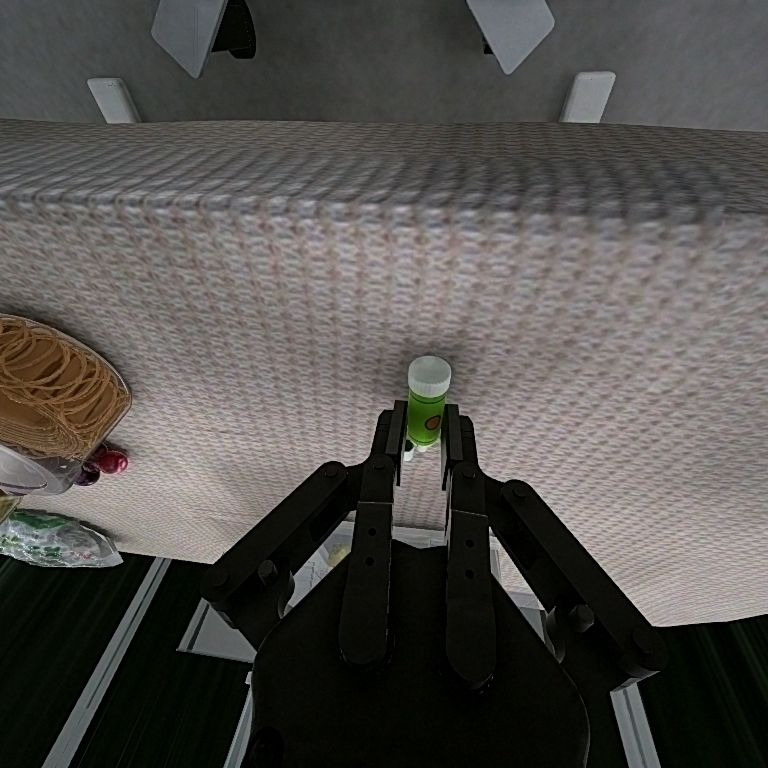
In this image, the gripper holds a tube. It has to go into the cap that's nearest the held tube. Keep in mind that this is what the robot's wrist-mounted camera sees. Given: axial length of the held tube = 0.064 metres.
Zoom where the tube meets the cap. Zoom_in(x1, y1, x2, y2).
zoom_in(370, 400, 470, 500)
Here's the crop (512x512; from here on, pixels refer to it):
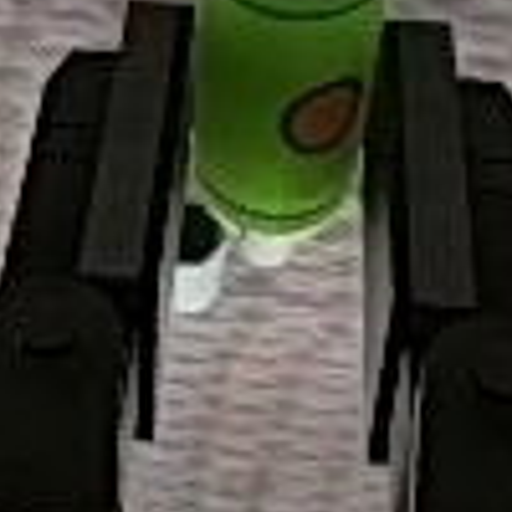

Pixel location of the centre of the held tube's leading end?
(264, 243)

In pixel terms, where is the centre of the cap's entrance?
(185, 233)

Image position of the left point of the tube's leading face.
(236, 241)

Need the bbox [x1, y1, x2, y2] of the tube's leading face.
[236, 219, 292, 268]

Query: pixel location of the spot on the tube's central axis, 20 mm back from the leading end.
(275, 140)

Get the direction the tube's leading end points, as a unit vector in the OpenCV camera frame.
[0.03, 0.68, 0.73]

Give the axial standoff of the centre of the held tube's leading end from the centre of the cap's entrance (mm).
7.8

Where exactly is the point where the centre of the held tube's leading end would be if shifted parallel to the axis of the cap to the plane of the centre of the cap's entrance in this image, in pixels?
(261, 279)

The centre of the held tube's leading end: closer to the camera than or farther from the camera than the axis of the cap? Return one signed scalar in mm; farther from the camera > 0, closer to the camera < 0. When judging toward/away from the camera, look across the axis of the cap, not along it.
-5.4

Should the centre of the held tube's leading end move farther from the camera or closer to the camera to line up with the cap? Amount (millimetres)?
5.4 mm farther
